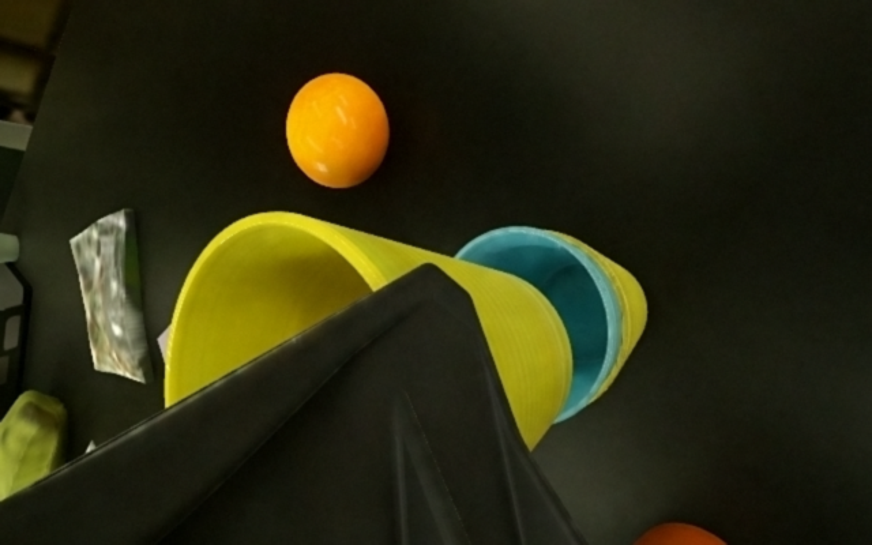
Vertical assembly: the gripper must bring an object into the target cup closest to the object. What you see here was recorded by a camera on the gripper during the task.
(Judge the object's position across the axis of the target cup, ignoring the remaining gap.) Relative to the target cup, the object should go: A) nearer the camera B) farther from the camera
B
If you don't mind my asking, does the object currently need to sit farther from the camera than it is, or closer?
farther
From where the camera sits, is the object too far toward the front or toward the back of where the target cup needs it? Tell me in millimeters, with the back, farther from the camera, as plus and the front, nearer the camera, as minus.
-8.2 mm
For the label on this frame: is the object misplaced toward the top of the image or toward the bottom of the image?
Bottom
